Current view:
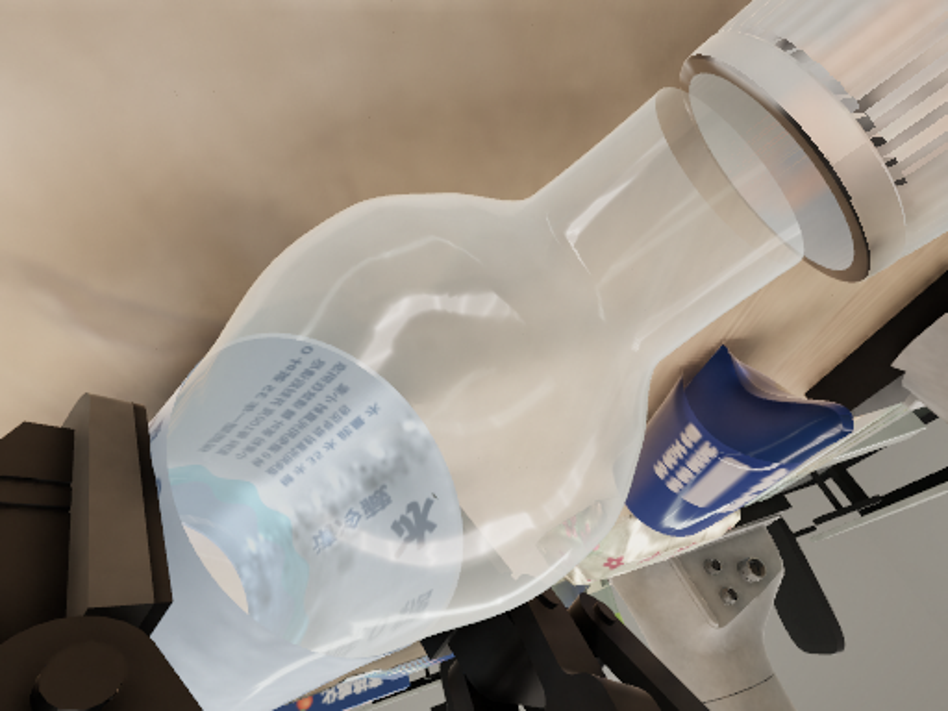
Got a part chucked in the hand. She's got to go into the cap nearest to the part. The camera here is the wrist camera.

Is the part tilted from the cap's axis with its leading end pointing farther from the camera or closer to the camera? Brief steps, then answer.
If it were straight, the part would be seen about 79° from end-on
It's seen about 75° from end-on
Its rear end leans 79 - 75 = 4° closer to the camera, so its leading end points farther from the camera
Answer: farther
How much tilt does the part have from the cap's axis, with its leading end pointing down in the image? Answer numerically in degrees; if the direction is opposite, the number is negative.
-1
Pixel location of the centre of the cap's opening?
[763, 175]
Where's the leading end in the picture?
[723, 179]
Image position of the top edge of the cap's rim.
[690, 82]
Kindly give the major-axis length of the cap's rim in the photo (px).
247
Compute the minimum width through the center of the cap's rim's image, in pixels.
77
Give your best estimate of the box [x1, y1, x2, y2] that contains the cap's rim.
[689, 73, 853, 270]
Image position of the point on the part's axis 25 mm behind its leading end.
[554, 310]
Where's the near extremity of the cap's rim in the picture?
[804, 149]
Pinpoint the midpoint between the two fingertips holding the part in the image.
[278, 482]
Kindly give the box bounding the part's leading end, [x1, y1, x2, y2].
[655, 87, 804, 263]
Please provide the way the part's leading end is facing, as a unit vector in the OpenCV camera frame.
[0.74, -0.58, -0.34]
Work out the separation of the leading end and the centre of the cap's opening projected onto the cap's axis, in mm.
3.3
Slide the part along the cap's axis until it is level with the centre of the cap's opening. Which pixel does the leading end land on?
[750, 159]
